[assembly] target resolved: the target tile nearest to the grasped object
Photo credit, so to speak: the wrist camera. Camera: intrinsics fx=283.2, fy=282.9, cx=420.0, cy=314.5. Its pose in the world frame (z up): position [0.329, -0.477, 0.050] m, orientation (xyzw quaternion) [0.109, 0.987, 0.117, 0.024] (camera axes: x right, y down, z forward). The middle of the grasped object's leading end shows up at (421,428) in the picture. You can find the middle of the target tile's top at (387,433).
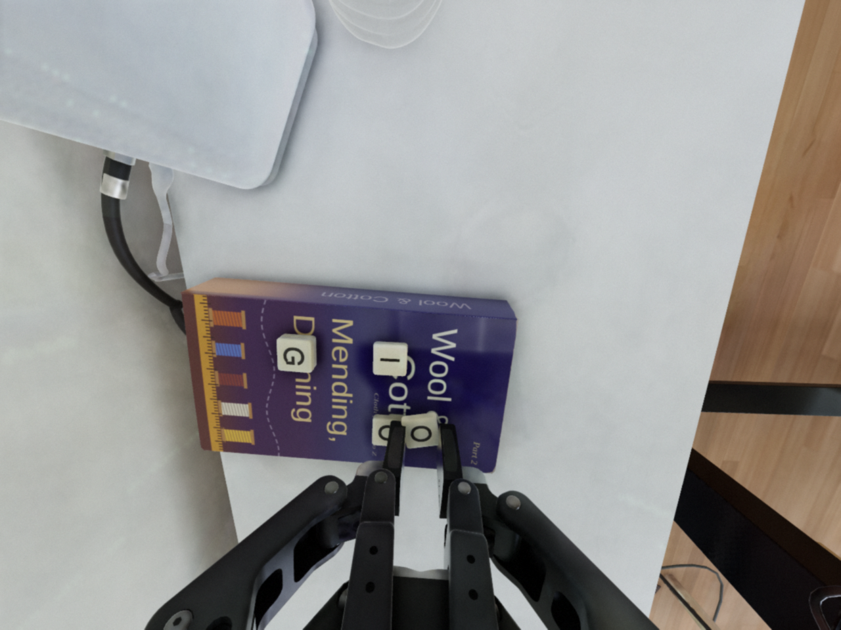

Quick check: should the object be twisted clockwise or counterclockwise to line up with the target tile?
clockwise

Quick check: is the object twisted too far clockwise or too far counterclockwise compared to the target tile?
counterclockwise

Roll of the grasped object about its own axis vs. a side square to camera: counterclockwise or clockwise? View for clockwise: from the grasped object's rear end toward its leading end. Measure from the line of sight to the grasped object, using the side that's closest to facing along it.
counterclockwise

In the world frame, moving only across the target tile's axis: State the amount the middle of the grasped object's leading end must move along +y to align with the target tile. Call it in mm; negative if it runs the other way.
+5.8

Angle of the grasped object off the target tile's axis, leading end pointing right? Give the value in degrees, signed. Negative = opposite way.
-0.5

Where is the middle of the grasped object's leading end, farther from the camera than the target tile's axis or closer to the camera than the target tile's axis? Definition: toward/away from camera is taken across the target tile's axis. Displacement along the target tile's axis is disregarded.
closer

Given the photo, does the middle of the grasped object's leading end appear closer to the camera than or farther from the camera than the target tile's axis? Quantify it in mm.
12.9 mm closer

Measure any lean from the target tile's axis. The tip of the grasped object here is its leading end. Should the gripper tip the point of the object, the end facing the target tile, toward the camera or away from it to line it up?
Away from it

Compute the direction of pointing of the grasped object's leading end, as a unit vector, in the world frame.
[-0.02, -0.07, -1.00]

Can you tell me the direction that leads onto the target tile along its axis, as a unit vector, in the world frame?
[0.00, 0.00, -1.00]

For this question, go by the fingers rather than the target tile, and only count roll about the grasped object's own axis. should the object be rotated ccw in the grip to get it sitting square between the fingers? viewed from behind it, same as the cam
no

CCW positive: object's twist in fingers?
+14.0°

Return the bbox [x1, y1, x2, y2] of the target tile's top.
[371, 417, 404, 448]

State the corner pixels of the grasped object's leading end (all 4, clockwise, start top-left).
(401,416), (435,411), (440,440), (407,444)

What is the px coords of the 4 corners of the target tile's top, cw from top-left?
(372,417), (404,420), (402,448), (371,445)

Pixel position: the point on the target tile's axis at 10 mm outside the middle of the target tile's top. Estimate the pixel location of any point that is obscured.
(385,444)

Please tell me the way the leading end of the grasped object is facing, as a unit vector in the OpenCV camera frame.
[0.02, -0.31, 0.95]

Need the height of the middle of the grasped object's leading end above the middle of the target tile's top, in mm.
9.6

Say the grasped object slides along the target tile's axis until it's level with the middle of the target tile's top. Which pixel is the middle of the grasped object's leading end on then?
(421,418)

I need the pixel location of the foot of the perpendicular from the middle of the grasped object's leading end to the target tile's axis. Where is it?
(385,443)
